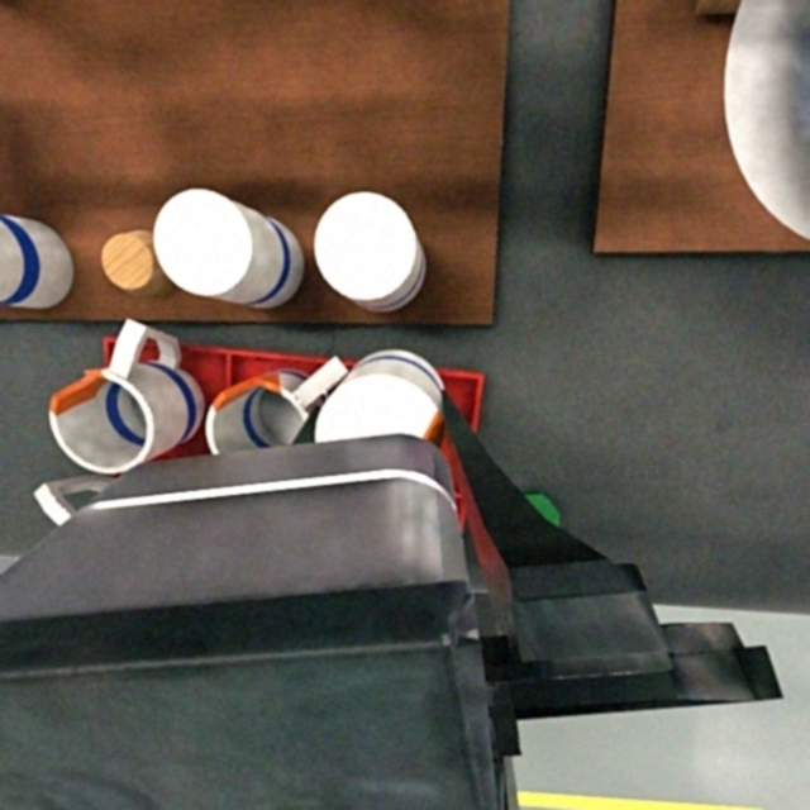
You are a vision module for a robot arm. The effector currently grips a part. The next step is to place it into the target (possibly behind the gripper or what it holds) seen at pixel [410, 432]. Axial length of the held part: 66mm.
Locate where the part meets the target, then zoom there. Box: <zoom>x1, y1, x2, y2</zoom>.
<zoom>220, 180, 590, 550</zoom>
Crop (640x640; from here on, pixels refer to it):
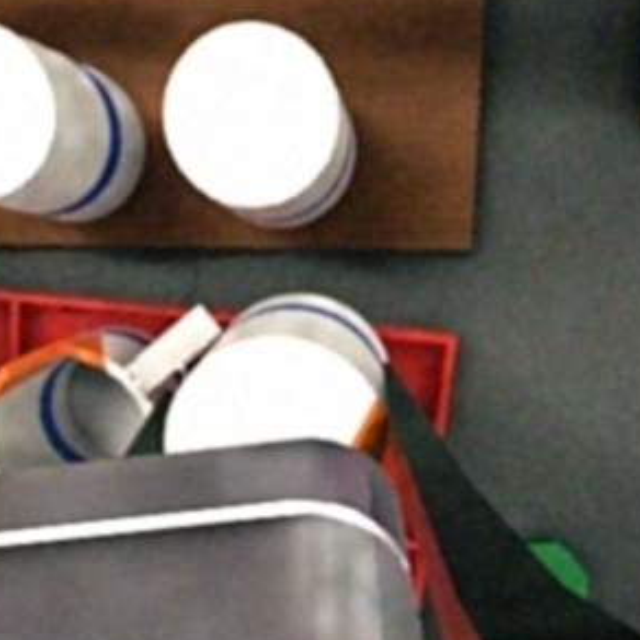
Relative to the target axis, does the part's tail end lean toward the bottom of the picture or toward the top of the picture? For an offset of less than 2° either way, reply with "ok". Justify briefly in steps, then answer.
Leading end at (299, 384)
50 mm back along its center line: (283, 428)
If it were straight, that would be at (282, 430)
The difference has a component of 2.2 px toward the top of the picture
At about 4.42 px/mm, that's 2.2 / 4.42 = 0.5 mm
Its tail end leans asin(0.5 / 50) = 1° that way, so its leading end points toward the bottom of the picture
Answer: ok
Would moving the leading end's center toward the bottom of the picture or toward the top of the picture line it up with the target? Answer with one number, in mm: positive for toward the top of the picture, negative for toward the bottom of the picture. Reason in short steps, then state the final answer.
Leading end at (299, 384), target at (330, 435)
Gap along the axis ≈ 49.3 mm
Pushed straight in, it lands at (310, 357)
Its miss has a component of 78.3 px toward the top of the picture
Scale that way ≈ 2.71 px/mm
Offset = 78.3 / 2.71 = 28.9 mm
Answer: -28.9
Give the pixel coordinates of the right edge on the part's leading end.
(390, 385)
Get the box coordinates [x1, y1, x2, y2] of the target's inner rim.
[220, 322, 447, 542]
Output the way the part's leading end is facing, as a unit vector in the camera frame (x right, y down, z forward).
[0.04, -0.20, 0.98]
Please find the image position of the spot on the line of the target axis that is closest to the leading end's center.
(324, 480)
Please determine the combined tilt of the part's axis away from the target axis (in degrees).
1
